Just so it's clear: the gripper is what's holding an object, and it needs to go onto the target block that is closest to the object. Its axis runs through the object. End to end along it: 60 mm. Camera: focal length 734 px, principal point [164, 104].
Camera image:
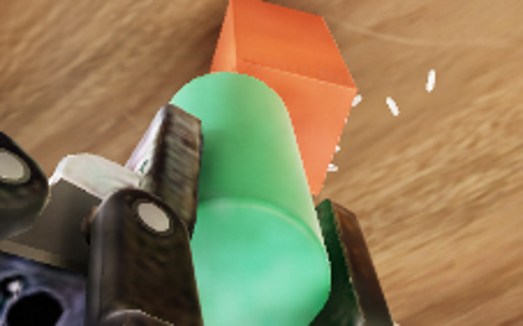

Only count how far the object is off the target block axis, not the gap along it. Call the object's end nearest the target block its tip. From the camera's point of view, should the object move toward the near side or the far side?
Toward the far side.
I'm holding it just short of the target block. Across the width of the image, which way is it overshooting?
To the left.
